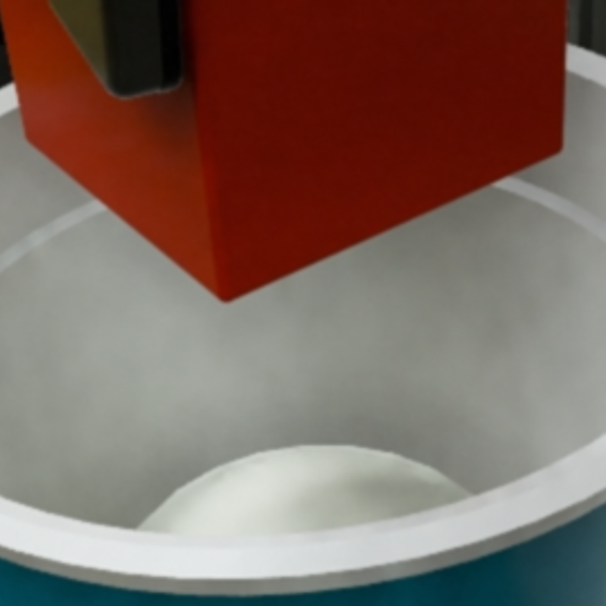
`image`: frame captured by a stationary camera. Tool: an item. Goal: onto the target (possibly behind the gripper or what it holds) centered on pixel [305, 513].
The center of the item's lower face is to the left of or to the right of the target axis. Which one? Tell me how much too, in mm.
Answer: right, 2 mm

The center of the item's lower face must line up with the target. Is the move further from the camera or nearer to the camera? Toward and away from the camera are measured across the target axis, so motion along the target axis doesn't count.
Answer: nearer

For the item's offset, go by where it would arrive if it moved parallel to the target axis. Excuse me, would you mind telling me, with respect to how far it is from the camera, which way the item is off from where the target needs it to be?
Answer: Too far from the camera

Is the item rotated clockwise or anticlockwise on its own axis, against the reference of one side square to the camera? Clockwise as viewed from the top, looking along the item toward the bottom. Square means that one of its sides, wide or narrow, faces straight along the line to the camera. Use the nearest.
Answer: anticlockwise

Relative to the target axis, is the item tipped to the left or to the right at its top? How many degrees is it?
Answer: 0°

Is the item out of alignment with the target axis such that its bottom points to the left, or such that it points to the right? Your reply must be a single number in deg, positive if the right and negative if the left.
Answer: 0

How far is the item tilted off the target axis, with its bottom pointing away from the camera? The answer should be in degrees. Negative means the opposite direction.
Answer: 0
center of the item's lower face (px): (284,148)
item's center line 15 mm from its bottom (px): (273,24)
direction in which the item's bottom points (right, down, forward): [0.11, 0.78, 0.62]
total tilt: 1°
